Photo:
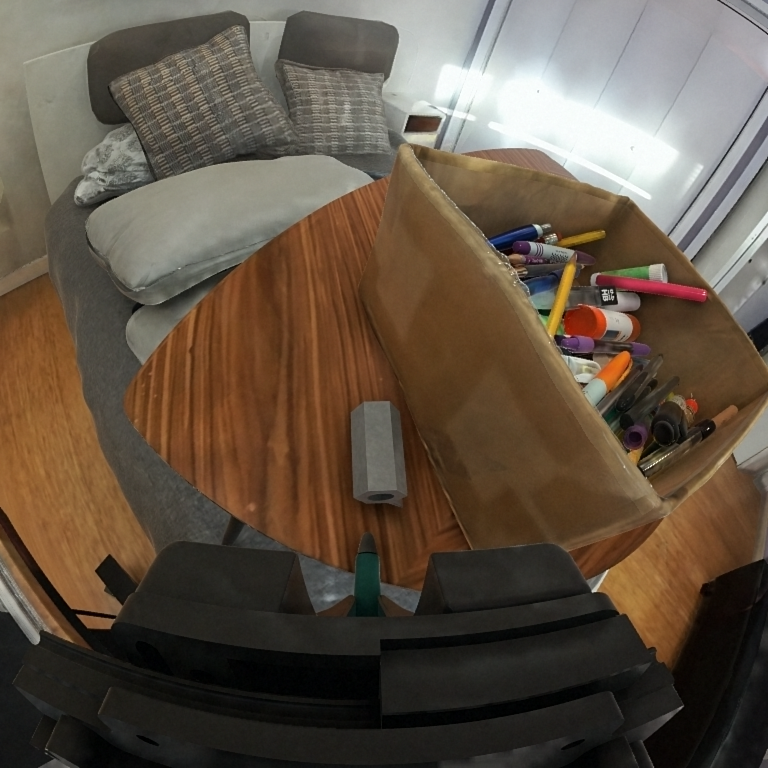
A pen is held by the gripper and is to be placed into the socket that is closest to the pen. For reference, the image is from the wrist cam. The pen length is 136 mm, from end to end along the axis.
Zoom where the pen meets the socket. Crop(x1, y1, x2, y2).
crop(300, 480, 460, 640)
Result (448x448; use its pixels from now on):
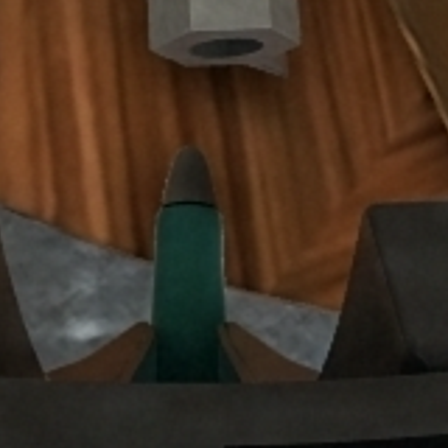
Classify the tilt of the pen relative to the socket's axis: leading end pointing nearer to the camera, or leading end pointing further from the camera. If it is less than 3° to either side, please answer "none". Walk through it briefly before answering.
If it were straight, the pen would be seen about 80° from end-on
It's seen about 70° from end-on
Its tail end leans 80 - 70 = 10° nearer to the camera, so its leading end points further from the camera
Answer: further
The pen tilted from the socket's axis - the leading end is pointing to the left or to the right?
right
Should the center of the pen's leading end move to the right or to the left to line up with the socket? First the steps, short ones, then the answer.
Leading end at [190, 148], socket at [226, 48]
Gap along the axis ≈ 15.4 mm
Pushed straight in, it lands at [185, 54]
Its miss has a component of 41.4 px to the left
Scale that way ≈ 6.32 px/mm
Offset = 41.4 / 6.32 = 6.6 mm
Answer: right
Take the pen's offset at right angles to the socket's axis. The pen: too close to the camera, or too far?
Too far
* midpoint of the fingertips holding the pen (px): [183, 343]
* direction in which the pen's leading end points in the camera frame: [-0.01, -0.74, 0.68]
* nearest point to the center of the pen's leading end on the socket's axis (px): [232, 143]
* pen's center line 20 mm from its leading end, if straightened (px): [197, 274]
